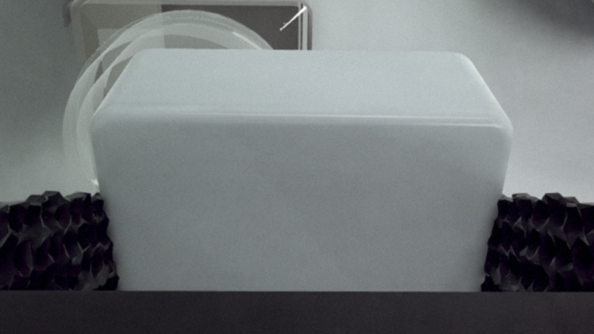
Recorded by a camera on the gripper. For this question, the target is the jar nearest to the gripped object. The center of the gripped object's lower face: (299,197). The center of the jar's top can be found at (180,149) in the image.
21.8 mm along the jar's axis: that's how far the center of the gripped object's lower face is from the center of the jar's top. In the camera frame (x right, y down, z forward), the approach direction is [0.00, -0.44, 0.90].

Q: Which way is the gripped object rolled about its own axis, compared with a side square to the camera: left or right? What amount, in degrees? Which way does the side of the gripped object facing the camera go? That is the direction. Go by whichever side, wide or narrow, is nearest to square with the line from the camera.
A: 0°
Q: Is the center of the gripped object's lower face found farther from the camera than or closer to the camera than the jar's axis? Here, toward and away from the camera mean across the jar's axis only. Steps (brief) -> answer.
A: Leading end at (299,197), jar at (180,149)
Gap along the axis ≈ 21.8 mm
Pushed straight on, it lands at (299,149)
Its miss has a component of 22.6 px closer to the camera
Scale that way ≈ 4.04 px/mm
Offset = 22.6 / 4.04 = 5.6 mm
So: closer
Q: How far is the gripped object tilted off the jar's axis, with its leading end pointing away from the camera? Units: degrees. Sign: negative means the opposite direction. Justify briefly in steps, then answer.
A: If it were straight, the gripped object would be seen about 30° from end-on
It's seen about 33° from end-on
Its tail end leans 33 - 30 = 3° farther from the camera, so its leading end points closer to the camera
So: -3
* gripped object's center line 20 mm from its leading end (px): (299,264)
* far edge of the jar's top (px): (166,245)
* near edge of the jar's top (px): (196,36)
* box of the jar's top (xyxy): [63, 34, 296, 246]
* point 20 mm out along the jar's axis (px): (163,193)
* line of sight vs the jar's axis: 27°
